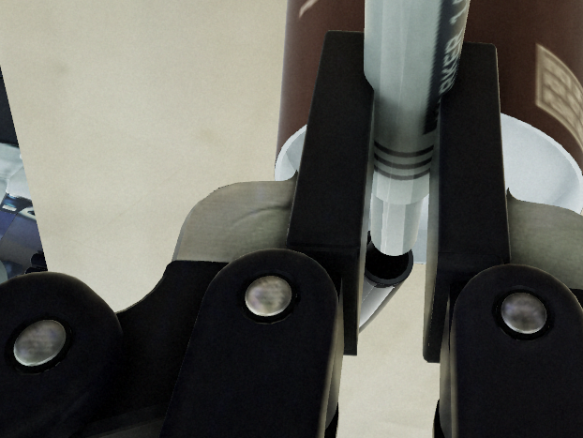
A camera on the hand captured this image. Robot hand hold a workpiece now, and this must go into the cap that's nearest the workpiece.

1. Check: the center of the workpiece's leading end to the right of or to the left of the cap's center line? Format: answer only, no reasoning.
left

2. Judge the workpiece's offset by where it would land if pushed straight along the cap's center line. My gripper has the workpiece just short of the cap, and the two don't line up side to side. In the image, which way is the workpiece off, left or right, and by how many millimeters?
Left, 2.0 mm

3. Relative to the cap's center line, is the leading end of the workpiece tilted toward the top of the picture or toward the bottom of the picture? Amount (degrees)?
4° up

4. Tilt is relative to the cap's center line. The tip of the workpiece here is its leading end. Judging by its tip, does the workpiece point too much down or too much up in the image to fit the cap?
up

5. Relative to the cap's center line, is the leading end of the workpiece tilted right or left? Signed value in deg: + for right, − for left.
15

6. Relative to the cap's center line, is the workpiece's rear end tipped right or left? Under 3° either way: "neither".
left

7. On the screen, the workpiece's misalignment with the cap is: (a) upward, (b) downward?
(b) downward

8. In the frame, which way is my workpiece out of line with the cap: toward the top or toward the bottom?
bottom

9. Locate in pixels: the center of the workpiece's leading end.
(394, 233)

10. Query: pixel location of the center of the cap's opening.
(384, 255)

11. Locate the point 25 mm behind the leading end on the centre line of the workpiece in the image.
(399, 174)

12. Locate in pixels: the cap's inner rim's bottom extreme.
(384, 279)

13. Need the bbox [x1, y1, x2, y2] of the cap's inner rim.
[360, 232, 408, 279]

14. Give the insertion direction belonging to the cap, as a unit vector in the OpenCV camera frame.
[-0.30, 0.59, 0.75]

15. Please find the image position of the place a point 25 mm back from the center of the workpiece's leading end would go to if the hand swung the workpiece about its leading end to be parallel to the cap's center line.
(438, 167)

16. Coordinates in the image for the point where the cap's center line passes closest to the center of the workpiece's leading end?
(403, 228)

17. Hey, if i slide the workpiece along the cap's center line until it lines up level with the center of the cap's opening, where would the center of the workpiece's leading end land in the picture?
(375, 260)

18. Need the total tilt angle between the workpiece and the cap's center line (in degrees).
16
